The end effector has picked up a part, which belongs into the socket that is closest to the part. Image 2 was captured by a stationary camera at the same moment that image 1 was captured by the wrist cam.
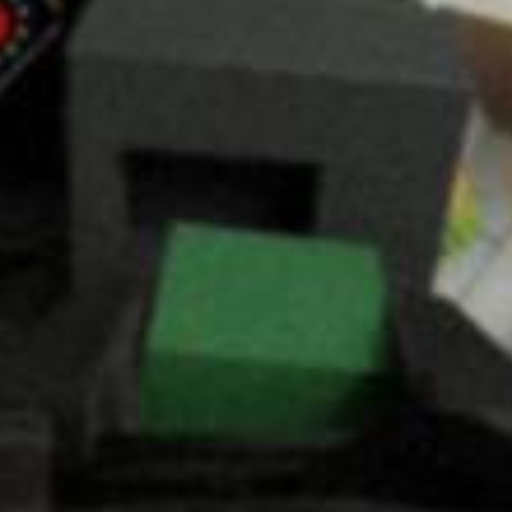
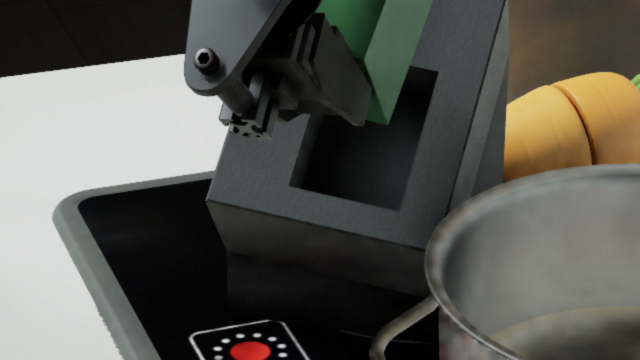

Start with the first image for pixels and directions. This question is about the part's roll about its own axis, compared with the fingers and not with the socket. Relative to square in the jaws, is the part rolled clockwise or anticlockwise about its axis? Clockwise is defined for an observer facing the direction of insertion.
clockwise
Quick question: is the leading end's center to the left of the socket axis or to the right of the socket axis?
right
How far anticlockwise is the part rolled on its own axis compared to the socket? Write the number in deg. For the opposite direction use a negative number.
-3
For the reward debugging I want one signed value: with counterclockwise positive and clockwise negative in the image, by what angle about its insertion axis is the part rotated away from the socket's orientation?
-3°
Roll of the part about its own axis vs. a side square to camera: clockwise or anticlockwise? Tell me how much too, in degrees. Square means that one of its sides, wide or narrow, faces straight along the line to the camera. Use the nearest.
clockwise, 7°
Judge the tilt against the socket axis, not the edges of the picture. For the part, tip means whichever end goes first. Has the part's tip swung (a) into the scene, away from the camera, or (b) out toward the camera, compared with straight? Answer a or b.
a
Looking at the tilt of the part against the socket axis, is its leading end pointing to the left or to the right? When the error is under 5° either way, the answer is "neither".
neither
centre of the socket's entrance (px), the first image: (216, 218)
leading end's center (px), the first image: (265, 294)
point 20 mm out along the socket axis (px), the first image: (208, 277)
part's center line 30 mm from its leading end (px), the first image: (262, 400)
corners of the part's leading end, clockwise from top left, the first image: (172, 221), (376, 246), (350, 361), (157, 341)
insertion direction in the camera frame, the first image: [-0.07, -0.49, 0.87]
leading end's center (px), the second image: (363, 51)
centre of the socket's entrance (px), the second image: (364, 128)
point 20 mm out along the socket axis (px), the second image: (358, 97)
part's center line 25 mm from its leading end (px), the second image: (346, 5)
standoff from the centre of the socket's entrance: 25.3 mm
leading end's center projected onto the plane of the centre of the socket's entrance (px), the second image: (371, 91)
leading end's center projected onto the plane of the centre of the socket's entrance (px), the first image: (268, 218)
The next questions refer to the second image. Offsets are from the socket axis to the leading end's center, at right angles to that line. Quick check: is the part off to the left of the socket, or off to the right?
It's off to the right.
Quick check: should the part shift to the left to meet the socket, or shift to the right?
It should shift to the left.
